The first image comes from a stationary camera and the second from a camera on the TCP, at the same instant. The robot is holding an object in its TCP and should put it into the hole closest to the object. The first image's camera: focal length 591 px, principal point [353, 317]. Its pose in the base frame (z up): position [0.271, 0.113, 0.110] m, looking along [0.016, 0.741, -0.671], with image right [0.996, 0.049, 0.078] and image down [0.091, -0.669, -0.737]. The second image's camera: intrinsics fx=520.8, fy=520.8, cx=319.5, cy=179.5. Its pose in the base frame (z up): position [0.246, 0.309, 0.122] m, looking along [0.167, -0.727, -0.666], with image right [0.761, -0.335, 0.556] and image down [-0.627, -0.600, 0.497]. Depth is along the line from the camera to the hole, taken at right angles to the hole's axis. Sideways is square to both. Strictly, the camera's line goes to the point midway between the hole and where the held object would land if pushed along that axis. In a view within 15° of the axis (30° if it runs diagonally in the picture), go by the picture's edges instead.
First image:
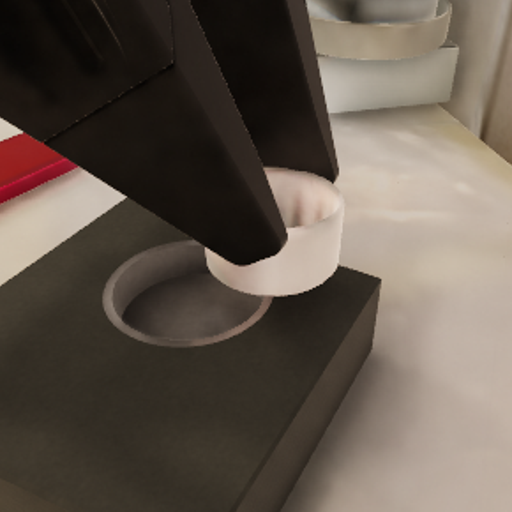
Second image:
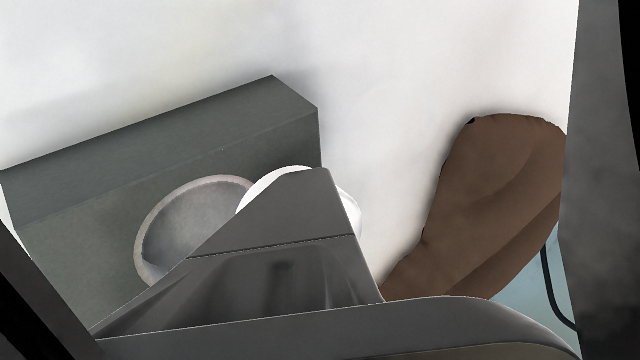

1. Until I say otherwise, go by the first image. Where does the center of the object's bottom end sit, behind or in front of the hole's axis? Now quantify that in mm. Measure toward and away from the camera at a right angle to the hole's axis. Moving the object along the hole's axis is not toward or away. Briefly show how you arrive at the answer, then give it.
The first image: leading end at [273, 261], hole at [190, 288]
The second image: leading end at [282, 212], hole at [206, 237]
Let g be the gap along the axis, d the offset away from the first image's camera, and s the offset to the right in the first image
s ≈ 17.9 mm
In the first image it looks 3.6 mm out along the axis: 0.78 g + 0.63 d - 0.05 s = 3.6
In the second image it looks 6.1 mm out along the axis: 0.7 g - 0.67 d - 0.24 s = 6.1
Solving: g = 9.9 mm, d = -5.1 mm
So: in front, 5.1 mm

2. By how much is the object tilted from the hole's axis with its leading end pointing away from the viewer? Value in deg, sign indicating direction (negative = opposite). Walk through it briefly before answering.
If it were straight, the object would be seen about 53° from end-on
It's seen about 58° from end-on
Its back end leans 58 - 53 = 5° away from the viewer, so its leading end points toward the viewer
So: -5

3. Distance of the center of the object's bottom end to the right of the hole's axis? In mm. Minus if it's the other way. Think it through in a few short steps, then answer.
Leading end at [273, 261], hole at [190, 288]
Gap along the axis ≈ 10.0 mm
Pushed straight in, it lands at [274, 297]
Its miss has a component of 82.4 px to the right
Scale that way ≈ 4.6 px/mm
Offset = 82.4 / 4.6 = 17.9 mm
So: +17.9

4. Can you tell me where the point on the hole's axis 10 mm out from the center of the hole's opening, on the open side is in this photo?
[185, 251]

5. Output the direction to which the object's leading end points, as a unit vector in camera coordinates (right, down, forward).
[-0.06, 0.80, 0.60]

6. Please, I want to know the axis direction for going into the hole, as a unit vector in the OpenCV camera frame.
[-0.08, 0.74, 0.67]

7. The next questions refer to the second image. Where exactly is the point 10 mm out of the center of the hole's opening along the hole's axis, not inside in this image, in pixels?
[223, 260]

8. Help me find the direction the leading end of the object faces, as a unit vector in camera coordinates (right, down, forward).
[-0.51, -0.45, 0.73]

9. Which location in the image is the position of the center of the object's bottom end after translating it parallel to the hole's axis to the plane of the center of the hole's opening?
[263, 192]
